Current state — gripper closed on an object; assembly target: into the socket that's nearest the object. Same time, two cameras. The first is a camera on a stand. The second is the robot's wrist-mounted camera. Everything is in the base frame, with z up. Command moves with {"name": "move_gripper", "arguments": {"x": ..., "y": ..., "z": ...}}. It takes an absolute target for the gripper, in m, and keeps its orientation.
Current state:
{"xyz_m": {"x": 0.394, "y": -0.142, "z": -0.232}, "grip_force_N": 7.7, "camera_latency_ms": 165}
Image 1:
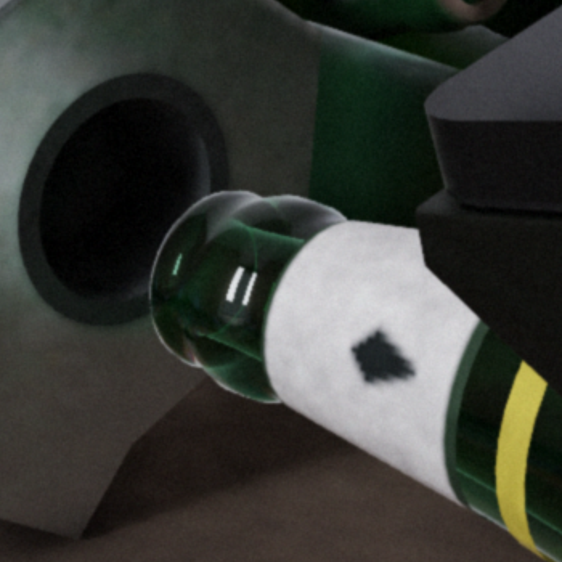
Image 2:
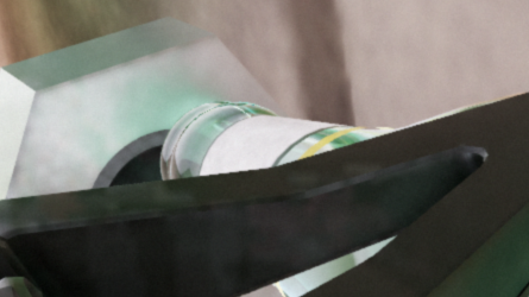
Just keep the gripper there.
{"name": "move_gripper", "arguments": {"x": 0.394, "y": -0.142, "z": -0.232}}
